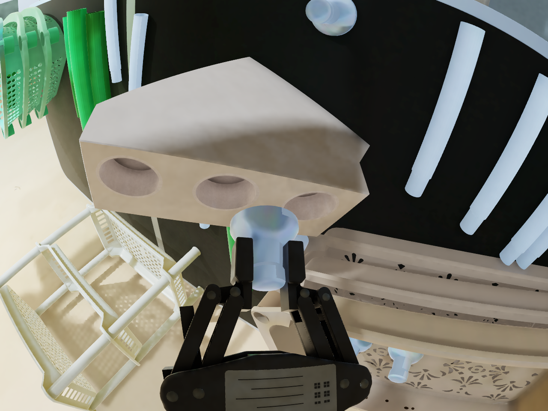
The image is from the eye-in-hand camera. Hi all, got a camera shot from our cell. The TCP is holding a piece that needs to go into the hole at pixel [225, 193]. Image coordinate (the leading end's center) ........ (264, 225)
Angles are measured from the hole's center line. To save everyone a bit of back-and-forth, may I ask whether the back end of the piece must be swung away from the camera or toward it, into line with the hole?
Away

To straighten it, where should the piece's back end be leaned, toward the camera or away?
It should be leaned away from the camera.

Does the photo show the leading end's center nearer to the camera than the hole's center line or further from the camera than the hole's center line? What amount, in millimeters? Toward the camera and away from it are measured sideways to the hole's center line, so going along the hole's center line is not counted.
Nearer, 8.6 mm

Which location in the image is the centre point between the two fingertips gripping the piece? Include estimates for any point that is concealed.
(266, 244)

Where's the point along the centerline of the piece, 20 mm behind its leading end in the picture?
(265, 260)

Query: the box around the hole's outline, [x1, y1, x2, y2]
[195, 175, 256, 209]

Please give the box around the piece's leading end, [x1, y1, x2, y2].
[230, 205, 297, 241]

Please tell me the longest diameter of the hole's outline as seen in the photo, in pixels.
61 px

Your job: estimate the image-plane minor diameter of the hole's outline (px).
33 px

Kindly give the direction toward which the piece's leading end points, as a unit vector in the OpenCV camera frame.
[-0.06, -0.81, 0.59]

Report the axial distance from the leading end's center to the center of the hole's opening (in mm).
25.9 mm

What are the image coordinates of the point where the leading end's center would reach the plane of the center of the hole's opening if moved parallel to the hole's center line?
(261, 184)

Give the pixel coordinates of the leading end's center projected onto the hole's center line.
(225, 234)

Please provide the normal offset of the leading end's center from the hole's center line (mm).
22.2 mm
